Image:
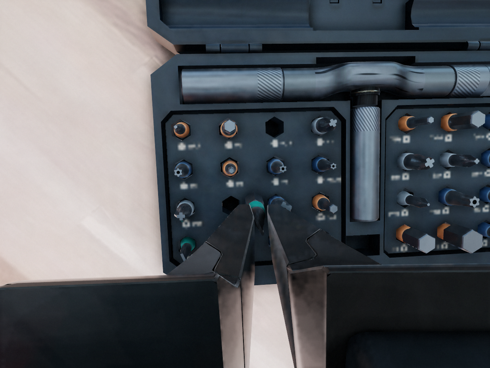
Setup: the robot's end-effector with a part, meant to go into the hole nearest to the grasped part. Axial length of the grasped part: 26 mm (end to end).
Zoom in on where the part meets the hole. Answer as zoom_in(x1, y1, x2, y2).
zoom_in(200, 150, 320, 270)
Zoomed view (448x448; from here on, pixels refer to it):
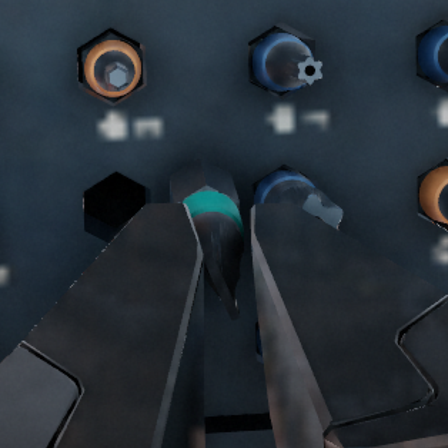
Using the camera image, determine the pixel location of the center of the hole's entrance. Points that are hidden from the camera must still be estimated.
(117, 209)
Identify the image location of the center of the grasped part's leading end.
(199, 189)
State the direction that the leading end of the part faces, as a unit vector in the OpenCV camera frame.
[-0.05, -0.27, 0.96]
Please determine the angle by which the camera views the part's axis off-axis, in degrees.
19 degrees
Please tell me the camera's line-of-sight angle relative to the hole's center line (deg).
10 degrees
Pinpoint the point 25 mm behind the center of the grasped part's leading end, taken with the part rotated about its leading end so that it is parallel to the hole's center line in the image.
(230, 237)
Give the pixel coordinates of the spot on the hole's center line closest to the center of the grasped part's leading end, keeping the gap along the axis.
(117, 212)
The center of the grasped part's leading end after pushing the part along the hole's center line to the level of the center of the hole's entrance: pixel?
(198, 187)
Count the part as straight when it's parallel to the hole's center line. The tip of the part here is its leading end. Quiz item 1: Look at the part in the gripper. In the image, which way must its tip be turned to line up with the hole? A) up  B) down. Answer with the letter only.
B
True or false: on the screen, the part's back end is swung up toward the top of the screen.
False
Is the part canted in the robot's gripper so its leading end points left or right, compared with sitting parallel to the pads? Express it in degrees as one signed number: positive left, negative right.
+1
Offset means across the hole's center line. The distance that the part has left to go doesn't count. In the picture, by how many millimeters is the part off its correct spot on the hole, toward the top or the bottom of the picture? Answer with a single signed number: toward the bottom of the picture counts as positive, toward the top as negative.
-2.3 mm
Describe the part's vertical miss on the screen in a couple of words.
Too far up
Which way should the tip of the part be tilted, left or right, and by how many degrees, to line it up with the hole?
Left, 2 degrees
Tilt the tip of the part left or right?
Left
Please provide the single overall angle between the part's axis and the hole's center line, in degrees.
10 degrees
